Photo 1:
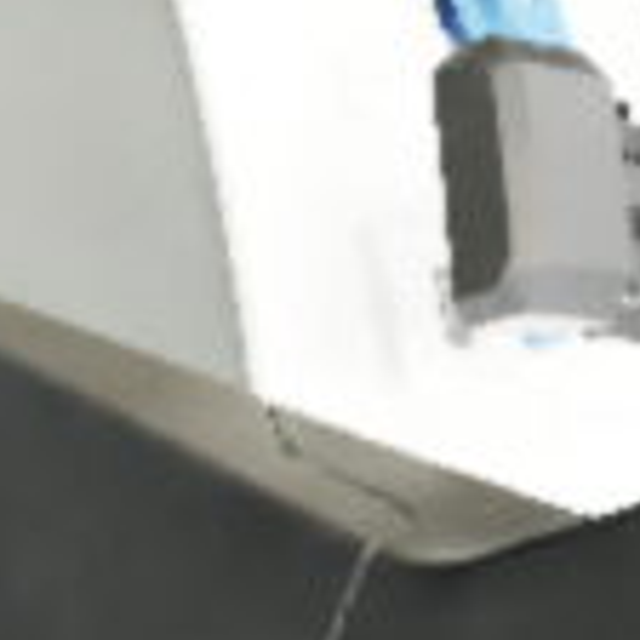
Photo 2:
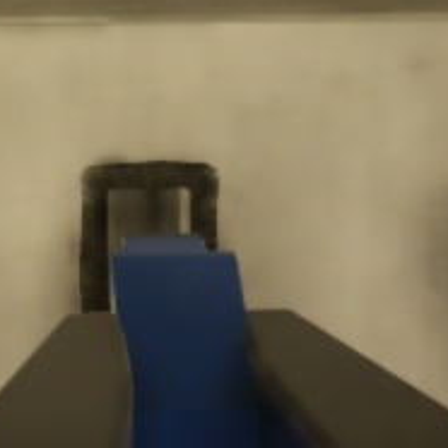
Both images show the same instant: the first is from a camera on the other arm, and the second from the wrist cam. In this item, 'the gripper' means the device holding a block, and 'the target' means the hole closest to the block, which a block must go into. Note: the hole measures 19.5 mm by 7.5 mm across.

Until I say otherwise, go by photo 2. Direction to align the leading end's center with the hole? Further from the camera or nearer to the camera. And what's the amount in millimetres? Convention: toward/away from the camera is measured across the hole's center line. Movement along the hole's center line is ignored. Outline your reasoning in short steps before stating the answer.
Photo 2: leading end at (162, 341), hole at (149, 296)
Photo 1: leading end at (471, 303), hole at (453, 308)
Let g be the gap along the axis, d the offset away from photo 2's camera, and s the offset to the right in photo 2
s ≈ -0.1 mm
In photo 2 it looks 3.8 mm out along the axis: 0.26 g + 0.97 d = 3.8
In photo 1 it looks 5.6 mm out along the axis: 0.76 g - 0.11 d + 0.64 s = 5.6
Solving: g = 7.7 mm, d = 1.8 mm
So: nearer, 1.8 mm
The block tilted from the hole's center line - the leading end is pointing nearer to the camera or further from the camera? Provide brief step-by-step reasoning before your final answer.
If it were straight, the block would be seen about 17° from end-on
It's seen about 20° from end-on
Its tail end leans 20 - 17 = 3° further from the camera, so its leading end points nearer to the camera
So: nearer
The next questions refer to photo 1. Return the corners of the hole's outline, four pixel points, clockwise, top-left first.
(438, 276), (455, 277), (468, 340), (451, 339)
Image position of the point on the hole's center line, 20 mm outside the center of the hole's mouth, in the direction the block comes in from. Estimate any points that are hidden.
(495, 280)
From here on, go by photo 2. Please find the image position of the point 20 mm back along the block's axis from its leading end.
(185, 440)
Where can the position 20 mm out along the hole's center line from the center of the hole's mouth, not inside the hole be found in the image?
(169, 364)
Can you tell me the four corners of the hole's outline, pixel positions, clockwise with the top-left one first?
(106, 188), (192, 187), (192, 404), (107, 405)
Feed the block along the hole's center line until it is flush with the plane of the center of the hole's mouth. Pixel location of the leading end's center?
(155, 317)
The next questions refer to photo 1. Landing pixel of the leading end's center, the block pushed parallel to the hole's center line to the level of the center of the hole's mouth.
(455, 314)
